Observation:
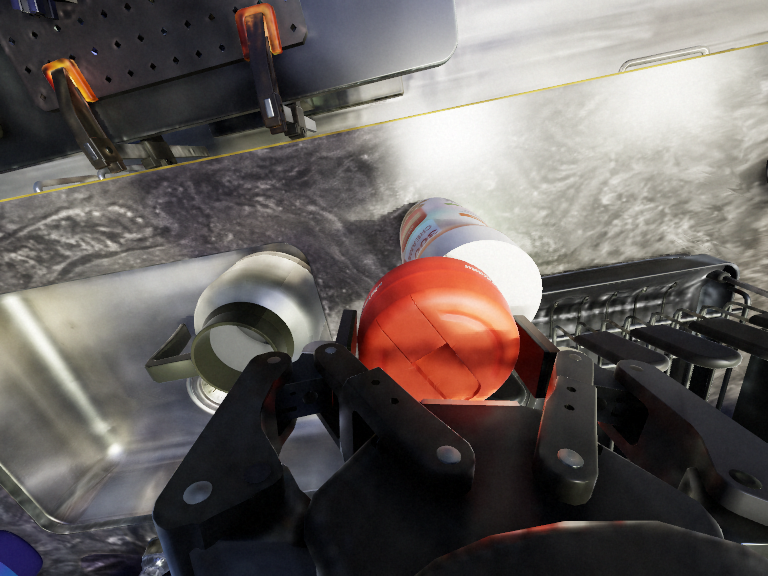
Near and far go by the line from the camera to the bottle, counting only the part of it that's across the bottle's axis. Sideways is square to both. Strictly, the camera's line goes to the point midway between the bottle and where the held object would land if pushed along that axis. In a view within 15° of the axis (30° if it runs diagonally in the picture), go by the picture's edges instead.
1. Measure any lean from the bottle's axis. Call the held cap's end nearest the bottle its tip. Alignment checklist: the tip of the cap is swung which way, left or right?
right
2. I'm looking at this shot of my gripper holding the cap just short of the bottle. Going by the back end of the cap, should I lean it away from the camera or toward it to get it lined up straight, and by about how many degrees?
Toward the camera, 6°
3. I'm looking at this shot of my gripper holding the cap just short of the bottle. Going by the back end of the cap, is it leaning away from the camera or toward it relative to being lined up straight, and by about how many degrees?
Away from the camera, 6°
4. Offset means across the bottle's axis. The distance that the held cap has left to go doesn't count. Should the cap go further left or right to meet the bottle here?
right
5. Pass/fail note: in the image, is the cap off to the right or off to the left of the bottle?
Off to the left
